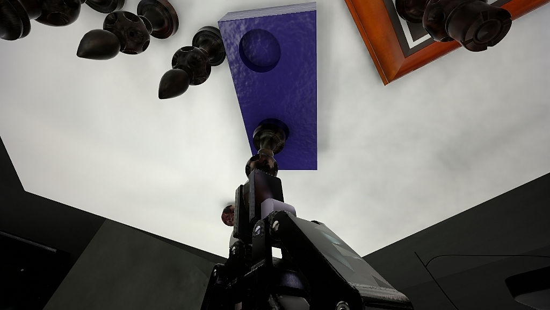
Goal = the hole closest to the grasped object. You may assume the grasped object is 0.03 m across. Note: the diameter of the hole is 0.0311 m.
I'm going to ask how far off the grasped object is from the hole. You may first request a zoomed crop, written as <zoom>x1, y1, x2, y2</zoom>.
<zoom>220, 90, 320, 190</zoom>
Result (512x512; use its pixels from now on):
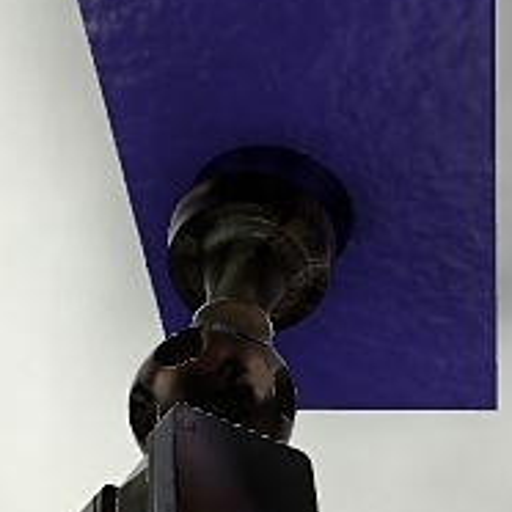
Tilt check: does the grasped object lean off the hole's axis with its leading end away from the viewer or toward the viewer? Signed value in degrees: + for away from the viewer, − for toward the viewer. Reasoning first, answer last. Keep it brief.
If it were straight, the grasped object would be seen about 40° from end-on
It's seen about 35° from end-on
Its back end leans 40 - 35 = 5° toward the viewer, so its leading end points away from the viewer
Final answer: 5
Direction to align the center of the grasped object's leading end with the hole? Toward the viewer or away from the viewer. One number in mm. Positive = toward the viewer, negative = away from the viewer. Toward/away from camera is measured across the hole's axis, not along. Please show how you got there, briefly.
Leading end at (253, 240), hole at (269, 215)
Gap along the axis ≈ 8.1 mm
Pushed straight in, it lands at (259, 213)
Its miss has a component of 0.5 px toward the viewer
Scale that way ≈ 4.26 px/mm
Offset = 0.5 / 4.26 = 0.1 mm
Final answer: -0.1
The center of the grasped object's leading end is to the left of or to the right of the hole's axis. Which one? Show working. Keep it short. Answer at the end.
Leading end at (253, 240), hole at (269, 215)
Gap along the axis ≈ 8.1 mm
Pushed straight in, it lands at (259, 213)
Its miss has a component of 10.5 px to the left
Scale that way ≈ 5.41 px/mm
Offset = 10.5 / 5.41 = 1.9 mm
Final answer: Left
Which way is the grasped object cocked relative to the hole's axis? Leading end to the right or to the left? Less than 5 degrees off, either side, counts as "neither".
neither
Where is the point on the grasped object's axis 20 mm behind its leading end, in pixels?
(239, 308)
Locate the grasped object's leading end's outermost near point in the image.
(268, 170)
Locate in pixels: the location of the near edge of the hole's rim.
(284, 147)
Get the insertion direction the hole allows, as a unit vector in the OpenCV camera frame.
[0.12, -0.68, 0.72]
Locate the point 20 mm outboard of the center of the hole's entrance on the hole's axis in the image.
(254, 286)
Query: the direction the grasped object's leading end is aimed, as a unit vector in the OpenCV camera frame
[0.09, -0.62, 0.78]
